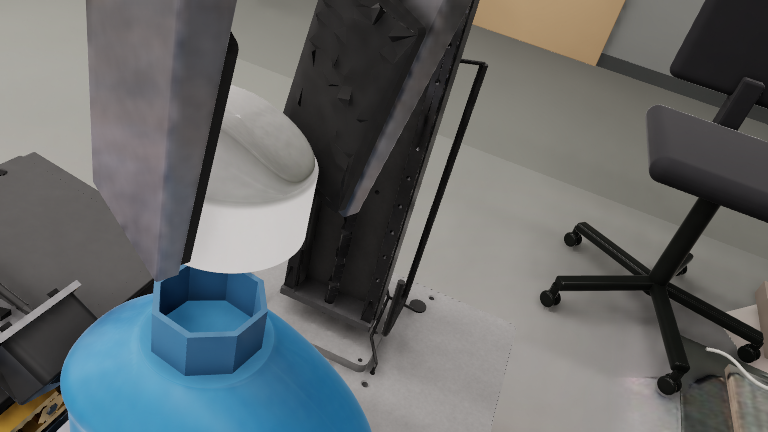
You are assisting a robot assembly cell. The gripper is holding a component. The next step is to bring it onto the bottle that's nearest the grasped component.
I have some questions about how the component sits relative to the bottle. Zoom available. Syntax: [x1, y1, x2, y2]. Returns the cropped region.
[60, 2, 490, 432]
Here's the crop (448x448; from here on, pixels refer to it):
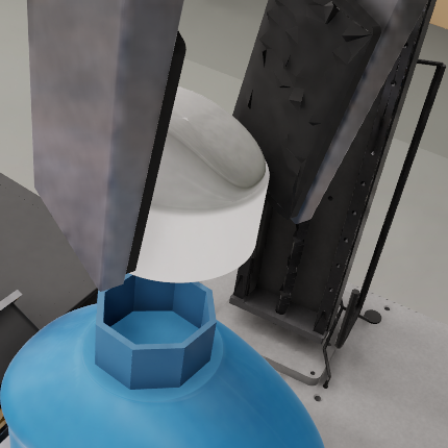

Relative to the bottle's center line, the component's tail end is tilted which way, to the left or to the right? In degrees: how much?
1 deg left

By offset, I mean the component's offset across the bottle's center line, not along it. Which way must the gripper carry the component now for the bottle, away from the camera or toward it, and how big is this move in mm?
Away from the camera, 1.9 mm.

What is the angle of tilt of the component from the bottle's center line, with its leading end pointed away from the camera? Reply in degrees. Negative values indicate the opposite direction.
-1

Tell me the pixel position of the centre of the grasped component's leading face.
(176, 230)

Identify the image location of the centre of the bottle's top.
(157, 306)

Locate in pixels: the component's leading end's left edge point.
(91, 224)

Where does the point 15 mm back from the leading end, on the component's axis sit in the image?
(181, 164)

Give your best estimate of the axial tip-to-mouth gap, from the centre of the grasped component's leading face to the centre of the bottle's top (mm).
22.8

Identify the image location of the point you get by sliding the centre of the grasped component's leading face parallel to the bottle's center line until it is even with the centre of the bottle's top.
(168, 313)

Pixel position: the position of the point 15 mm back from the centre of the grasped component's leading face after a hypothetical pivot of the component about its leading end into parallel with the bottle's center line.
(183, 165)

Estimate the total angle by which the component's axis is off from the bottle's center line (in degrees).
2
